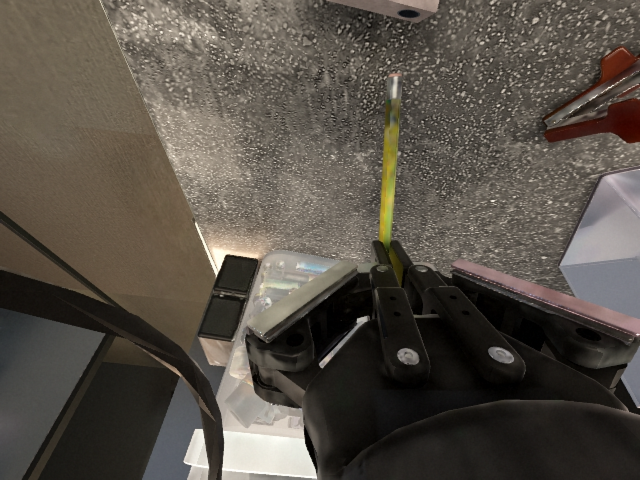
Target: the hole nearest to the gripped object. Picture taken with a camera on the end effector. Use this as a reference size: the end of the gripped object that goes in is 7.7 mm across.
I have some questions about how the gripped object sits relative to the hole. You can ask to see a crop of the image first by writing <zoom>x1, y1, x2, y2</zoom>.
<zoom>320, 0, 490, 170</zoom>
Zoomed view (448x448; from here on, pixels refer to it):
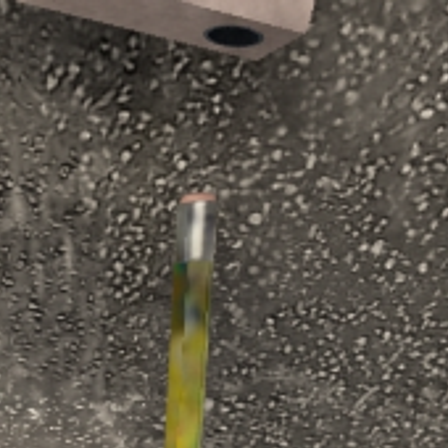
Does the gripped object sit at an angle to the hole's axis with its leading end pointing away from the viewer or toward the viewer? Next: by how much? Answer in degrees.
away, 1 deg
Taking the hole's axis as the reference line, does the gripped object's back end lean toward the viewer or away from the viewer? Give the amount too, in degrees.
toward, 1 deg
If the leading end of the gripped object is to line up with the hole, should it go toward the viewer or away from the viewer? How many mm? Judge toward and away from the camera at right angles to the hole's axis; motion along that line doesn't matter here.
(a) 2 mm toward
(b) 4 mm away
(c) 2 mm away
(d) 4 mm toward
d
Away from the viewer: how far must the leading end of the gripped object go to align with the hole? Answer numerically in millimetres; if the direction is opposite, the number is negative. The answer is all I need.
-4
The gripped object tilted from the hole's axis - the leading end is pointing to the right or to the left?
left
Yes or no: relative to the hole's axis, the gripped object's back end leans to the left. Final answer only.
no
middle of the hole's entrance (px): (233, 36)
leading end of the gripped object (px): (196, 195)
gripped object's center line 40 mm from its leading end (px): (182, 414)
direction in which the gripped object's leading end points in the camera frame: [-0.04, -0.92, -0.38]
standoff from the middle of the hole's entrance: 23 mm
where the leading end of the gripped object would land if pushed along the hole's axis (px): (229, 45)
